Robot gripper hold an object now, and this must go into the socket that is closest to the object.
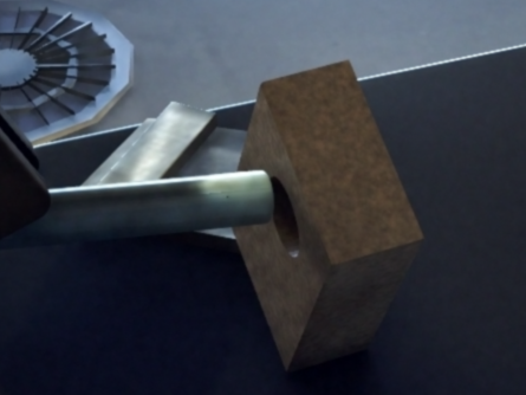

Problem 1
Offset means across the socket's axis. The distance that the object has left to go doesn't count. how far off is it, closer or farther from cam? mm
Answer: closer, 3 mm
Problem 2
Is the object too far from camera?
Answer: No
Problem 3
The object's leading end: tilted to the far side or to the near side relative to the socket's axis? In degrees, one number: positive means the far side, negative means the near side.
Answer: 4
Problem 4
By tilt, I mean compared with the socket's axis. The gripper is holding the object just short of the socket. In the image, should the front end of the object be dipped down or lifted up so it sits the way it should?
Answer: up
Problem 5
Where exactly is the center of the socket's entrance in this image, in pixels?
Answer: [283, 216]
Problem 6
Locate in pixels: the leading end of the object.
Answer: [266, 196]
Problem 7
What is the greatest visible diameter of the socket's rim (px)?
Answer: 83
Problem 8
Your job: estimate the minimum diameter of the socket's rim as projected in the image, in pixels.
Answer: 22
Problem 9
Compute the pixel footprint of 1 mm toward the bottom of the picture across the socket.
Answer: 5.3
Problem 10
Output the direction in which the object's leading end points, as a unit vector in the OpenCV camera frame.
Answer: [0.94, -0.08, 0.34]
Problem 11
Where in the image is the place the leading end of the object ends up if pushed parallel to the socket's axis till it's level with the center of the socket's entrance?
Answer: [281, 192]
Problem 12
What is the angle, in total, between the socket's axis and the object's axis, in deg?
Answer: 10
